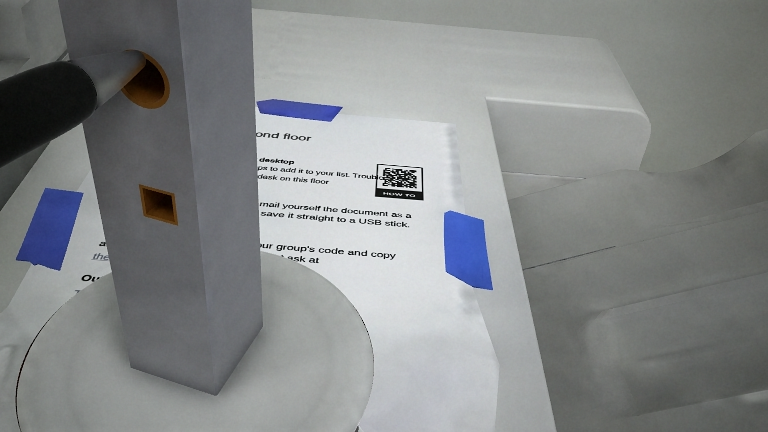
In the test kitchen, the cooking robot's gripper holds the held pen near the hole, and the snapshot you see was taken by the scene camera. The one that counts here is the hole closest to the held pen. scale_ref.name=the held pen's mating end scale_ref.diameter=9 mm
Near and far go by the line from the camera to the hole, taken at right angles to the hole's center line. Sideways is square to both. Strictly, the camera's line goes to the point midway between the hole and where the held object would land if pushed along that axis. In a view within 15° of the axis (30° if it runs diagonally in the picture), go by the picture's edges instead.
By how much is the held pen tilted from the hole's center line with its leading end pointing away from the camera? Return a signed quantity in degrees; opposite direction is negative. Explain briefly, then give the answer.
If it were straight, the held pen would be seen about 43° from end-on
It's seen about 39° from end-on
Its back end leans 43 - 39 = 4° towards the camera, so its leading end points away from the camera
Answer: 4
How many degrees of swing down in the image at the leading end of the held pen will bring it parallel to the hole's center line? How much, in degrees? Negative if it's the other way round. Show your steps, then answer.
Leading end at (137, 59)
20 mm back along its center line: (64, 93)
If it were straight, that would be at (66, 106)
The difference has a component of 12.1 px up in the image
At about 6.69 px/mm, that's 12.1 / 6.69 = 1.8 mm
Its back end leans asin(1.8 / 20) = 5° that way, so its leading end points down in the image
Answer: -5
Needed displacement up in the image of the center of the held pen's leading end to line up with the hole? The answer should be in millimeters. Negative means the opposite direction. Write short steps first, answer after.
Leading end at (137, 59), hole at (141, 79)
Gap along the axis ≈ 0.3 mm
Pushed straight in, it lands at (138, 58)
Its miss has a component of 18.9 px up in the image
Scale that way ≈ 5.76 px/mm
Offset = 18.9 / 5.76 = 3.3 mm
Answer: -3.3
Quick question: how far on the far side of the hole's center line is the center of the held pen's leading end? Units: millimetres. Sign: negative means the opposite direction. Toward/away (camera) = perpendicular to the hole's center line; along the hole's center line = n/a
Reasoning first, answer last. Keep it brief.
Leading end at (137, 59), hole at (141, 79)
Gap along the axis ≈ 0.3 mm
Pushed straight in, it lands at (138, 58)
Its miss has a component of 10.7 px towards the camera
Scale that way ≈ 3.98 px/mm
Offset = 10.7 / 3.98 = 2.7 mm
Answer: -2.7
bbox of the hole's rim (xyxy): [118, 55, 164, 103]
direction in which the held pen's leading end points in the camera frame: [0.30, -0.45, 0.84]
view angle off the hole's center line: 44°
